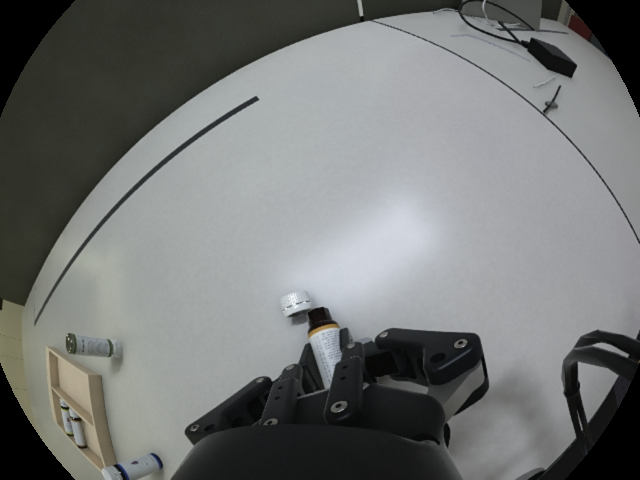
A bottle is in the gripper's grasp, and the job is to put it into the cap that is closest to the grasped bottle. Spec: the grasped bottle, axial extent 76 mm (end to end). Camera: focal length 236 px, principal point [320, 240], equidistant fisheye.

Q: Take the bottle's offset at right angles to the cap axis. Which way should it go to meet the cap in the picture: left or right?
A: Left
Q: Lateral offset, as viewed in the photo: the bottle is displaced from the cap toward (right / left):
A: Right
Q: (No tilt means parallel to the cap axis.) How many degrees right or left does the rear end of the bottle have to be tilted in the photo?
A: 2° right.
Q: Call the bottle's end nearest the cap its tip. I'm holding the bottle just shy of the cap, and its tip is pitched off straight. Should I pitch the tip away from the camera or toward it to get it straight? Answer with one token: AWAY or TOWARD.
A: TOWARD
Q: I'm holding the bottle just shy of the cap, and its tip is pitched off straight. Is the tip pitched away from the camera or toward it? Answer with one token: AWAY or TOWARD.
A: AWAY
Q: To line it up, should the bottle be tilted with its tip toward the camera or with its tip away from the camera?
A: Tilt it 17° with its tip toward the camera.
